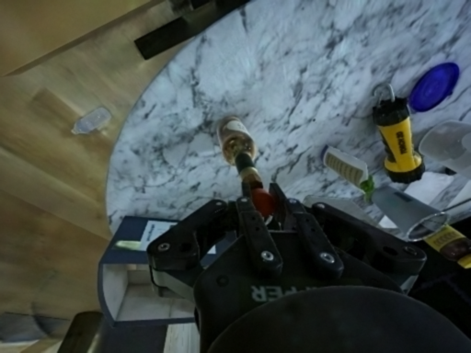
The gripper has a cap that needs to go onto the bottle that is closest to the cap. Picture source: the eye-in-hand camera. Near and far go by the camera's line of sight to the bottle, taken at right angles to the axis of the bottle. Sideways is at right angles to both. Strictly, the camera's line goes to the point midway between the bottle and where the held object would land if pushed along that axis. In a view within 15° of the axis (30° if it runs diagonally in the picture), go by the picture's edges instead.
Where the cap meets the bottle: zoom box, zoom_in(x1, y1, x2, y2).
zoom_in(220, 160, 320, 260)
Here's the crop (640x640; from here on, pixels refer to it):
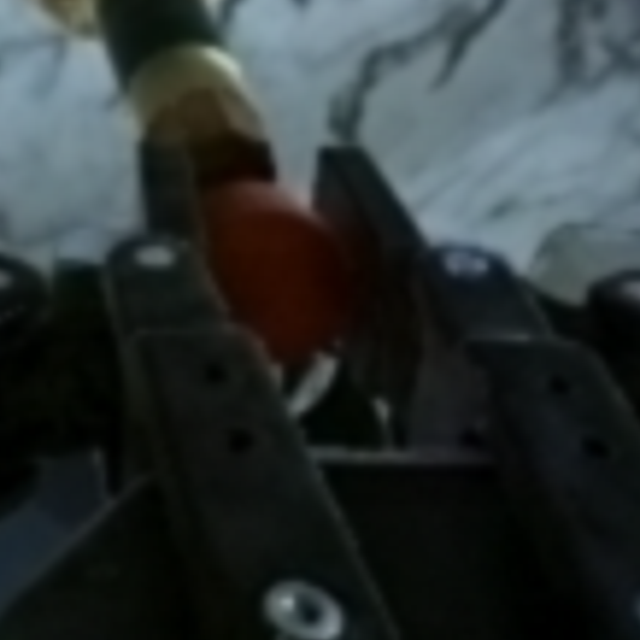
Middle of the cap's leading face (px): [247, 251]
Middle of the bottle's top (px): [220, 178]
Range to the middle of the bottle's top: 17.3 cm
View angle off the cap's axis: 22 degrees
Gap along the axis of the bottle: 1.10 cm
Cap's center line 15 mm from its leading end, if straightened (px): [275, 322]
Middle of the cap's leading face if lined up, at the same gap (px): [238, 223]
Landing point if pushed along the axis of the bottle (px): [228, 205]
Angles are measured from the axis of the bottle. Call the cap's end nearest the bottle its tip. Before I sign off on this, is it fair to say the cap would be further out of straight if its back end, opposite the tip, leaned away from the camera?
No
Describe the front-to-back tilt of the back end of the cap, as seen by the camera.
Leaning toward the camera
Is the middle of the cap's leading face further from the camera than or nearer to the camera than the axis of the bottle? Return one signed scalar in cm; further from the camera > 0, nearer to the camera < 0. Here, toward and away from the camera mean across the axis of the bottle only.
0.60
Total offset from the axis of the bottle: 0.60 cm
